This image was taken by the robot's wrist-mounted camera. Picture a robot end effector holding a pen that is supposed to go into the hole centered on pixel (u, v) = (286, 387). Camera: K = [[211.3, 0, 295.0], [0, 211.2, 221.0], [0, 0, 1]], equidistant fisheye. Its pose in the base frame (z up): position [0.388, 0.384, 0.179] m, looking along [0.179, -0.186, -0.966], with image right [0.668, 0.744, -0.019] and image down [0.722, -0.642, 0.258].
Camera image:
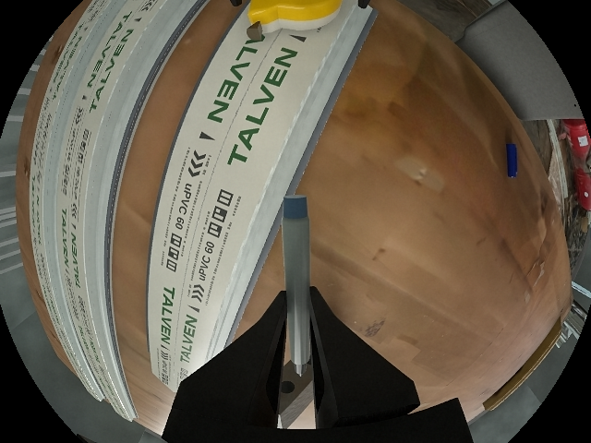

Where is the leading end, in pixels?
(300, 375)
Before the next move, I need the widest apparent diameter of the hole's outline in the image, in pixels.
16
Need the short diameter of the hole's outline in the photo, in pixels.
13
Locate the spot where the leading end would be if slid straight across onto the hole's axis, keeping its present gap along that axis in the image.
(284, 365)
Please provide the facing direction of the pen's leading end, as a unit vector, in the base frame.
[0.76, -0.64, 0.00]
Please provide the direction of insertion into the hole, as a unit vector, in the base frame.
[0.75, -0.66, 0.00]
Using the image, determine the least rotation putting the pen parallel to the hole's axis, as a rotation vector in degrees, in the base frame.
[0, 0, -1]
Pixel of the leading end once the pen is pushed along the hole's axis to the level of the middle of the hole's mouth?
(300, 396)
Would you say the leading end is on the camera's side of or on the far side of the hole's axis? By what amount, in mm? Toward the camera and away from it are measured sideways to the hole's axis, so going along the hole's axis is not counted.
10.6 mm to the camera's side
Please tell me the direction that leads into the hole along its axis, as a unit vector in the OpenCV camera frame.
[0.01, 0.97, 0.26]
